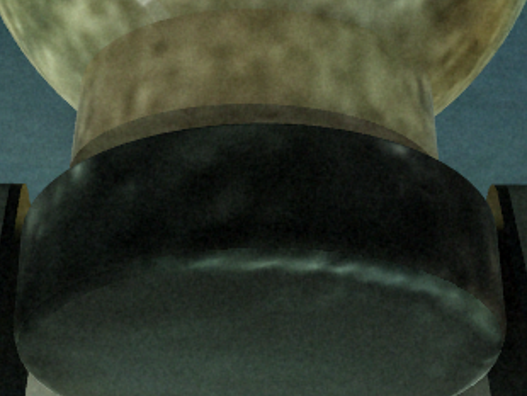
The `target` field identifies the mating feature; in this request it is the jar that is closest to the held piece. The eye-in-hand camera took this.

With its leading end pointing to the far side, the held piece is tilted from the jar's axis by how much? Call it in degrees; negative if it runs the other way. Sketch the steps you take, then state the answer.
If it were straight, the held piece would be seen about 69° from end-on
It's seen about 63° from end-on
Its back end leans 69 - 63 = 6° to the near side, so its leading end points to the far side
=> 6
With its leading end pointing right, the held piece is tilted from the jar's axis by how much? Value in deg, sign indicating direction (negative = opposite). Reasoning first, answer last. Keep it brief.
Leading end at (258, 249)
10 mm back along its center line: (259, 315)
If it were straight, that would be at (257, 318)
The difference has a component of 1.6 px right
At about 7.42 px/mm, that's 1.6 / 7.42 = 0.2 mm
Its back end leans asin(0.2 / 10) = 1° that way, so its leading end points left
=> -1
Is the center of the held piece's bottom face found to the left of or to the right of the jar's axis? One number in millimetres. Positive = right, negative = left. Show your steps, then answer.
Leading end at (258, 249), jar at (254, 188)
Gap along the axis ≈ 12.3 mm
Pushed straight on, it lands at (260, 168)
Its miss has a component of 5.0 px right
Scale that way ≈ 6.95 px/mm
Offset = 5.0 / 6.95 = 0.7 mm
=> 0.7
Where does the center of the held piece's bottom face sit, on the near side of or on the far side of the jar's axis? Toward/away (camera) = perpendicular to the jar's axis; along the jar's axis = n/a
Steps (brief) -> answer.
Leading end at (258, 249), jar at (254, 188)
Gap along the axis ≈ 12.3 mm
Pushed straight on, it lands at (260, 168)
Its miss has a component of 20.1 px to the near side
Scale that way ≈ 2.81 px/mm
Offset = 20.1 / 2.81 = 7.2 mm
=> near side
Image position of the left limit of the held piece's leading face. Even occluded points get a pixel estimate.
(24, 250)
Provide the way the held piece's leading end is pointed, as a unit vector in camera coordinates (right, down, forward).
[-0.01, -0.89, 0.46]
